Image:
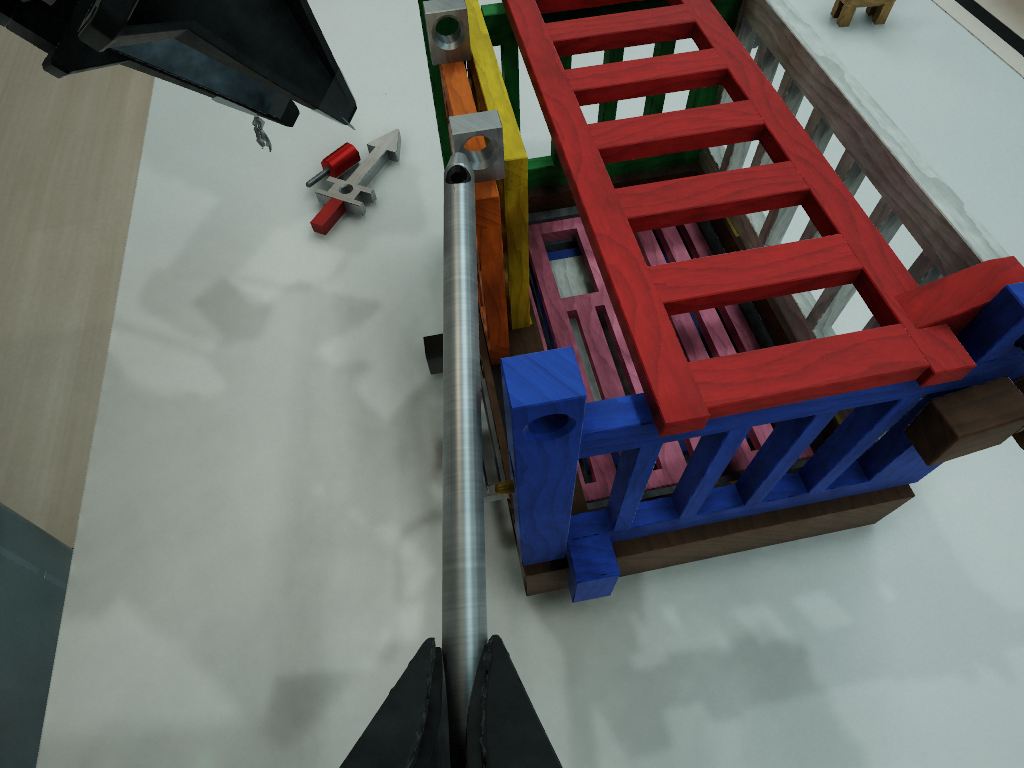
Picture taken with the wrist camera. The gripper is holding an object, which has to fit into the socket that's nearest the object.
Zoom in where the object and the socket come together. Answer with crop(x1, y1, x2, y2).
crop(400, 110, 550, 260)
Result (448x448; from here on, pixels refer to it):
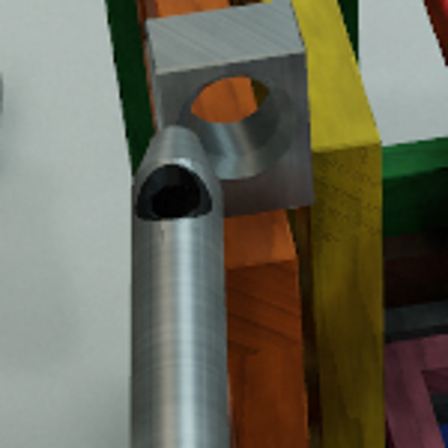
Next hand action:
Tilt the object's tail end 9 degrees right and 4 degrees toward the camera, pivoting on its leading end. Move the object 5.8 mm right and 5.2 mm away from the camera. Then push it straight in.
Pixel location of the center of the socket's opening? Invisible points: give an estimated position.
(236,126)
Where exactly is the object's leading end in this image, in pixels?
(175,144)
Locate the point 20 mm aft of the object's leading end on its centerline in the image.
(178,314)
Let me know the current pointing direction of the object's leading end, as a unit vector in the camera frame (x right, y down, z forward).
[-0.05, -0.89, 0.46]
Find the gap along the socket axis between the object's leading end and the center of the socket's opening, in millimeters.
7.4
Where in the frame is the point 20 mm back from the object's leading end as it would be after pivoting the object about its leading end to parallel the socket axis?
(209,295)
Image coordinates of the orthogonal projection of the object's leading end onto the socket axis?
(249,176)
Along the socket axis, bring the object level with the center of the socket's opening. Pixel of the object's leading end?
(164,94)
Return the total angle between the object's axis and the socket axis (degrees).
9
